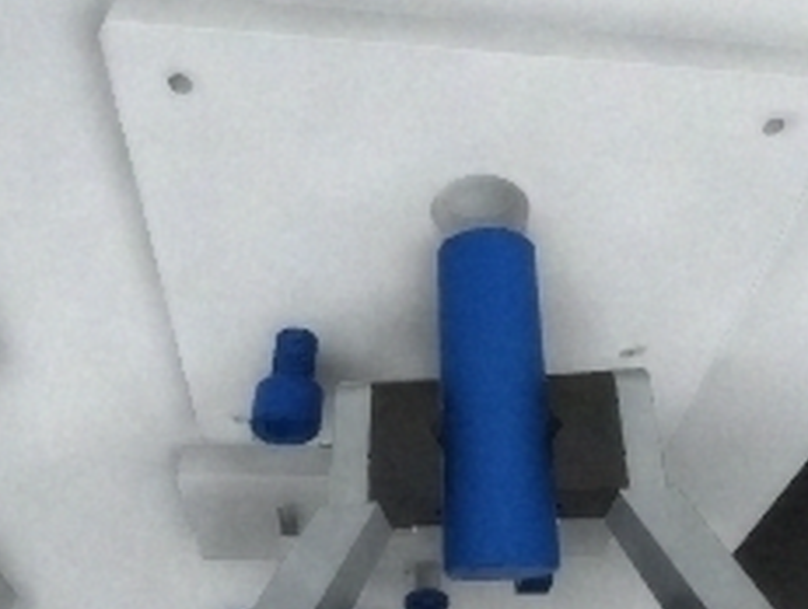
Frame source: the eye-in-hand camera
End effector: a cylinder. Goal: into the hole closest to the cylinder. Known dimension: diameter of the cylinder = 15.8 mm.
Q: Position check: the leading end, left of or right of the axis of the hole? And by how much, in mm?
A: right, 0.6 mm

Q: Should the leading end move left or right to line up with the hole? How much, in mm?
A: left, 0.6 mm

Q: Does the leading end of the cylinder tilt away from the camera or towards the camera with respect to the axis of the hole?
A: towards

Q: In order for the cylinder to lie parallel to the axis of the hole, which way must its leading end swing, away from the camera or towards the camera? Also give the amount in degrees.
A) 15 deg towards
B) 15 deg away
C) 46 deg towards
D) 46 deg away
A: B
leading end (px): (486, 250)
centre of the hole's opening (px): (480, 212)
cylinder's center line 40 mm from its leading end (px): (498, 504)
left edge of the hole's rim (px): (431, 215)
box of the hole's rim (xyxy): [431, 175, 529, 246]
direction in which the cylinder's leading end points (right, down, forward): [-0.05, -0.88, 0.47]
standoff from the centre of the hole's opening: 9.7 mm
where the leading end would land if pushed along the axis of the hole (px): (483, 208)
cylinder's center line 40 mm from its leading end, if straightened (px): (500, 477)
